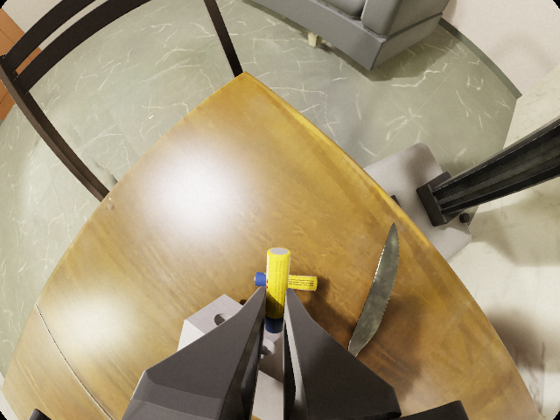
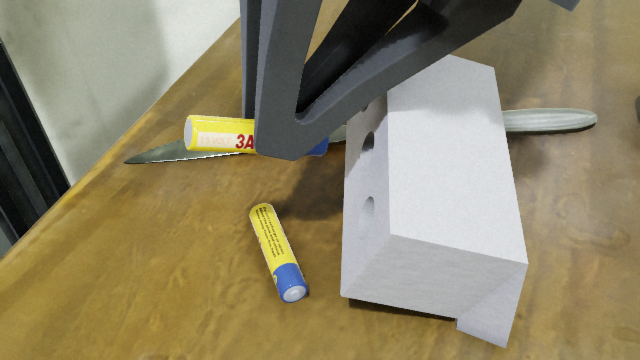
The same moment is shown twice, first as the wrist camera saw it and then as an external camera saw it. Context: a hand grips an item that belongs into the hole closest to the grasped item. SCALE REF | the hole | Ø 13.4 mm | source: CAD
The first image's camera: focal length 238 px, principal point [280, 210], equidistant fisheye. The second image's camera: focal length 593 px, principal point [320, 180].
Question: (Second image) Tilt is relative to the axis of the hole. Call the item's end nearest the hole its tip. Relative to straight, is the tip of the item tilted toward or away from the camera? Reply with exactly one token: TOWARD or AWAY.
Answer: AWAY
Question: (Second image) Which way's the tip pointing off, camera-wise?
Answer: Away from the camera.
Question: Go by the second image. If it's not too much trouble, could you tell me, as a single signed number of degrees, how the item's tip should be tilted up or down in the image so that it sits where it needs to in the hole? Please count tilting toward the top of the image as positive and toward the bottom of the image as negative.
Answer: -9°
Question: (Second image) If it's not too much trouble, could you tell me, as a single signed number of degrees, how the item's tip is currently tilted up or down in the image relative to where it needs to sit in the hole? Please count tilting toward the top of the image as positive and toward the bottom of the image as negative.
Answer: +9°
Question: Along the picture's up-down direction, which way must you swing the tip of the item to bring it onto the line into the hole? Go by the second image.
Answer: Downward
